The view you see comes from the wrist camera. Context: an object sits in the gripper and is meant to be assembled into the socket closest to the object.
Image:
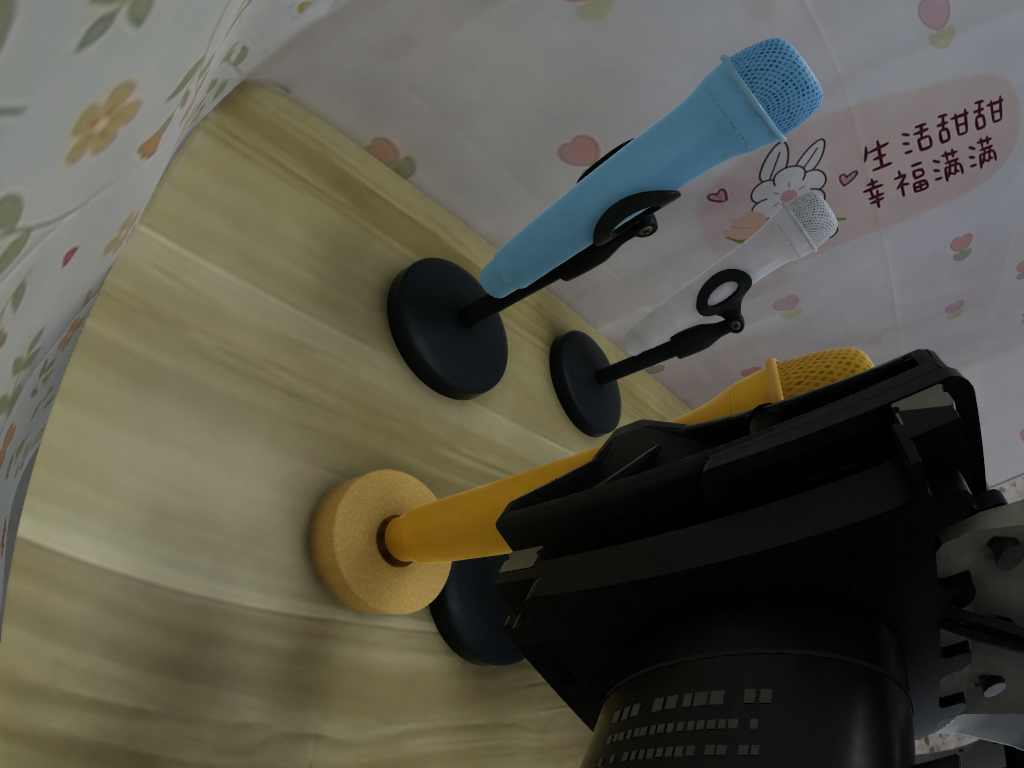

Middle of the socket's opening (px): (398, 541)
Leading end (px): (402, 539)
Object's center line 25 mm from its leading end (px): (432, 533)
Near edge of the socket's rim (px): (376, 544)
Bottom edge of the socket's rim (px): (403, 567)
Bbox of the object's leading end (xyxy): [384, 517, 420, 561]
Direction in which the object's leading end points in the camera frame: [-0.75, 0.34, 0.57]
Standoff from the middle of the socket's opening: 1.9 mm
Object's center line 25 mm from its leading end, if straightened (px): (432, 533)
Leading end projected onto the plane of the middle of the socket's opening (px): (400, 539)
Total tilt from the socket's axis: 1 degree
